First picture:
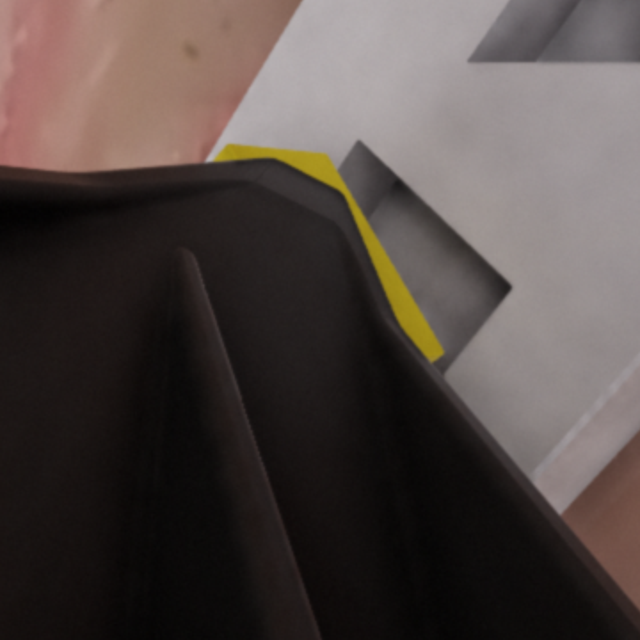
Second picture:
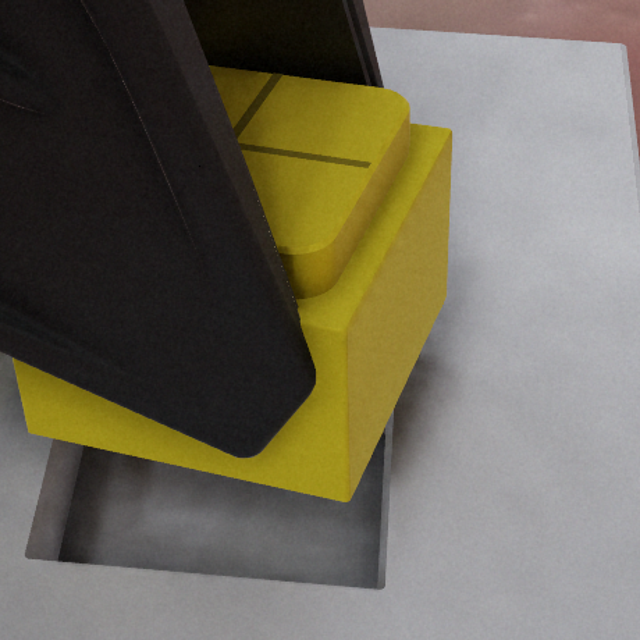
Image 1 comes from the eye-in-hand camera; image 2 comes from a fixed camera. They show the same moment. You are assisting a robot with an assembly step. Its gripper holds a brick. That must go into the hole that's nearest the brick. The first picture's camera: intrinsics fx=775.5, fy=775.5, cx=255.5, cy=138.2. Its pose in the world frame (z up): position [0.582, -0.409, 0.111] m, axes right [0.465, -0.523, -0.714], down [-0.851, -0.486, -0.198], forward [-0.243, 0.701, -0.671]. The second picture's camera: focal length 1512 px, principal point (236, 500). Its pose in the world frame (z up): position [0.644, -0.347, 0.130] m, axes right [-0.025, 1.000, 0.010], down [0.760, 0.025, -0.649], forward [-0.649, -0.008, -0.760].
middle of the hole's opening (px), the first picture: (362, 295)
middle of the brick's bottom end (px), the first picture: (308, 308)
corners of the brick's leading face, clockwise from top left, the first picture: (326, 151), (446, 352), (291, 465), (206, 276)
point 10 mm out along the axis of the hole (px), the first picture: (316, 290)
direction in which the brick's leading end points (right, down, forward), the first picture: [0.71, 0.08, 0.70]
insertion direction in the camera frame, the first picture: [0.71, 0.20, 0.67]
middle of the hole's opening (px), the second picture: (222, 441)
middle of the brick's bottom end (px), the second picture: (245, 362)
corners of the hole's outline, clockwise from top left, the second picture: (84, 314), (397, 338), (385, 590), (23, 558)
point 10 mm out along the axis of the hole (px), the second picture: (223, 368)
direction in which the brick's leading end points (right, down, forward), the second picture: [0.07, 0.72, 0.69]
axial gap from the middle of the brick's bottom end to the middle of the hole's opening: 6.5 mm
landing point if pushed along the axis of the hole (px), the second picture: (244, 408)
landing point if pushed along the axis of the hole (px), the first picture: (338, 311)

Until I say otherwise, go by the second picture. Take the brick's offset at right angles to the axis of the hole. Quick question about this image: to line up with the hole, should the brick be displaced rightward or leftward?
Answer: It should be displaced leftward.

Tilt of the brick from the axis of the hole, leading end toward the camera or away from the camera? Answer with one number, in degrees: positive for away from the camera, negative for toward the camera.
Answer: -6

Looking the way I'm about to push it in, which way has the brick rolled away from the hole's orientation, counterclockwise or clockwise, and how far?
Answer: Clockwise, 15°.

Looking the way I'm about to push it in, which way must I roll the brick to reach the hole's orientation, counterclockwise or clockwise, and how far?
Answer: Counterclockwise, 15°.

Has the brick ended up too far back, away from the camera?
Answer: Yes

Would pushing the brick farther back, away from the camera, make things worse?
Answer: Yes

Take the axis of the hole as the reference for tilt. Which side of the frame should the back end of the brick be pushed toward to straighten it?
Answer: Right

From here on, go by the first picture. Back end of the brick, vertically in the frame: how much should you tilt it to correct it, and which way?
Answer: 7°, up

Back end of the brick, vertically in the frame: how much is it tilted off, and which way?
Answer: 7°, down

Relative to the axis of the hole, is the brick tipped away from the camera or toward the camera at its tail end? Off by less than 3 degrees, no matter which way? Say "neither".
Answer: neither

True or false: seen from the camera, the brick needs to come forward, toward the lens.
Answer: True

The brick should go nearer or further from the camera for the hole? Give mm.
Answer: Nearer, 4.2 mm.
